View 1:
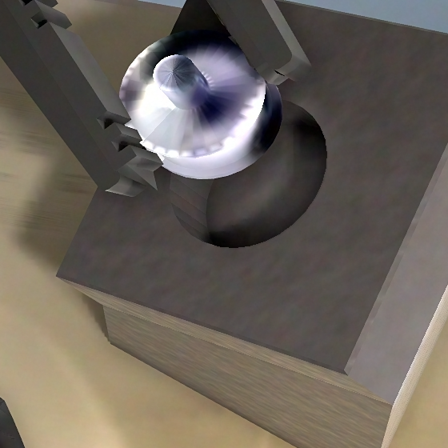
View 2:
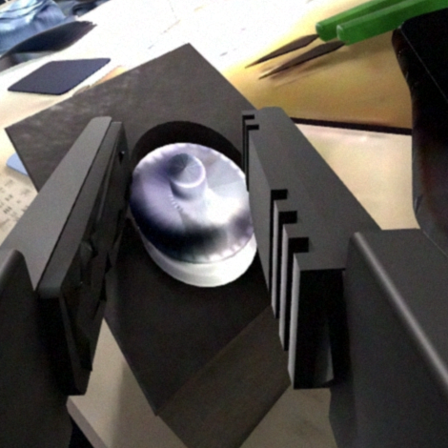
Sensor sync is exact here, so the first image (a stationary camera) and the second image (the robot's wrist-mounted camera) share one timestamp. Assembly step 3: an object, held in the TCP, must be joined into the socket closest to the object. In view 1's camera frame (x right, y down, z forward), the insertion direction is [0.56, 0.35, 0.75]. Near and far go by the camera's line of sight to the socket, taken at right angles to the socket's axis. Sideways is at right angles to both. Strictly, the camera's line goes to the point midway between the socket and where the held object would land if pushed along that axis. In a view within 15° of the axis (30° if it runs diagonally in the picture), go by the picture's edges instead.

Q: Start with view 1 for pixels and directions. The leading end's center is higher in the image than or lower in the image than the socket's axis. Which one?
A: Higher
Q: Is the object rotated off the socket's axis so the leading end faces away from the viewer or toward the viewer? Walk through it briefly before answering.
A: If it were straight, the object would be seen about 46° from end-on
It's seen about 36° from end-on
Its back end leans 46 - 36 = 10° toward the viewer, so its leading end points away from the viewer
So: Away
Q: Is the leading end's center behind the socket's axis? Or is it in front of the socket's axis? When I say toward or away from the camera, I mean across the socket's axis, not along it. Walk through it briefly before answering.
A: View 1: leading end at x=210, y=116, socket at x=246, y=171
View 2: leading end at x=196, y=222, socket at x=191, y=174
Let g be the gap along the axis, d the offset away from view 1's camera, and s the offset downward in view 1
s ≈ -3.5 mm
In view 1 it looks 9.5 mm out along the axis: 0.69 g + 0.72 d + 0.01 s = 9.5
In view 2 it looks -8.7 mm out along the axis: 0.45 g - 0.77 d + 0.45 s = -8.7
Solving: g = 2.6 mm, d = 10.8 mm
So: Behind
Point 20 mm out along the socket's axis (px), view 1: x=169, y=114
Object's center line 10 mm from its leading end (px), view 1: x=183, y=88
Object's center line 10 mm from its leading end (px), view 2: x=193, y=195
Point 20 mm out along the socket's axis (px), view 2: x=201, y=122
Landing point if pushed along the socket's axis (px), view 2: x=194, y=226
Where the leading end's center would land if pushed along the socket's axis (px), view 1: x=220, y=123
